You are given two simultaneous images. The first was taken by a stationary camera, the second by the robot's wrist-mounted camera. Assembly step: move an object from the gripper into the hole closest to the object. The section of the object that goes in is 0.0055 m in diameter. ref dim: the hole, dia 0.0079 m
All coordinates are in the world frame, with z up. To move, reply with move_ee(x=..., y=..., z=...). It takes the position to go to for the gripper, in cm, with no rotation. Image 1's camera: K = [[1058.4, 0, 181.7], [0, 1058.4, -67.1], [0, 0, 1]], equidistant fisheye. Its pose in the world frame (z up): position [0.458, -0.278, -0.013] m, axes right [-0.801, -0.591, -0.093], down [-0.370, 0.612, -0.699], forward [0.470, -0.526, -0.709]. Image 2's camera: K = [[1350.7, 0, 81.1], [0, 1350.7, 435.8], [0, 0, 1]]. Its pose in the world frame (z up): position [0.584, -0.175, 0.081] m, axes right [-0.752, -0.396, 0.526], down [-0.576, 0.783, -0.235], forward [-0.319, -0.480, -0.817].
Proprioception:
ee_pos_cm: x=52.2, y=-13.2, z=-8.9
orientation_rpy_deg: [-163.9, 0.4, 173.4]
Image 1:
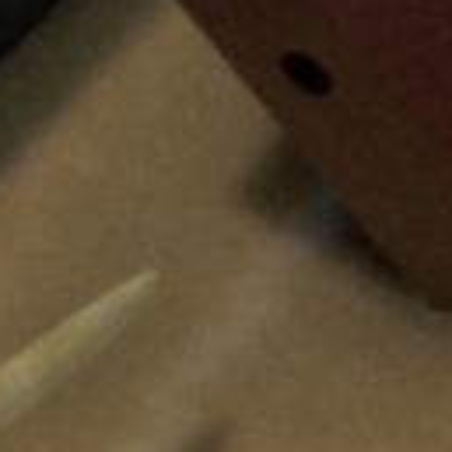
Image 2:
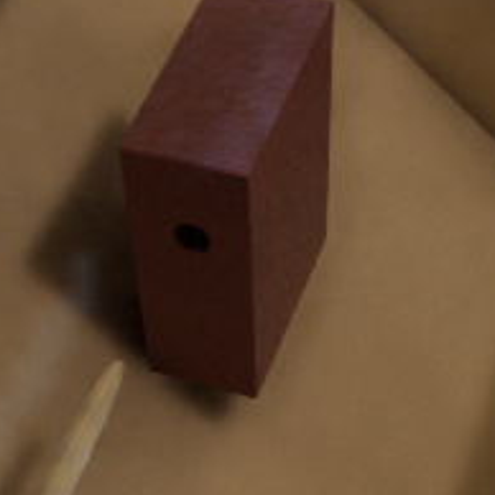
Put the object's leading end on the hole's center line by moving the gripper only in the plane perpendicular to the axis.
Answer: move_ee(x=52.2, y=-13.2, z=-8.5)
